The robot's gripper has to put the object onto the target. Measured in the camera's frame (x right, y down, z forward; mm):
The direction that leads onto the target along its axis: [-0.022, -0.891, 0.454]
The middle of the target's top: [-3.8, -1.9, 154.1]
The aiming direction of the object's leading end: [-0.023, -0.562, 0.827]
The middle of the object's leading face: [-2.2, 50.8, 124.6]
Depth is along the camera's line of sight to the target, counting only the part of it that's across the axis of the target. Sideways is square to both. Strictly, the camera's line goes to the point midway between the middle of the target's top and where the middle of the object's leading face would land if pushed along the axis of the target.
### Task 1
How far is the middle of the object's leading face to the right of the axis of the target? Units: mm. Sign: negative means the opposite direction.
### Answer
+0.1

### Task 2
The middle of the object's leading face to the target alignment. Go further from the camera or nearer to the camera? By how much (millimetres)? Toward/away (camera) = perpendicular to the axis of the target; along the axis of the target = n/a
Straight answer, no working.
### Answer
2.4 mm further

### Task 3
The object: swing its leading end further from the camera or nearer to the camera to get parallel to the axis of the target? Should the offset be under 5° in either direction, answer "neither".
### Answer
nearer
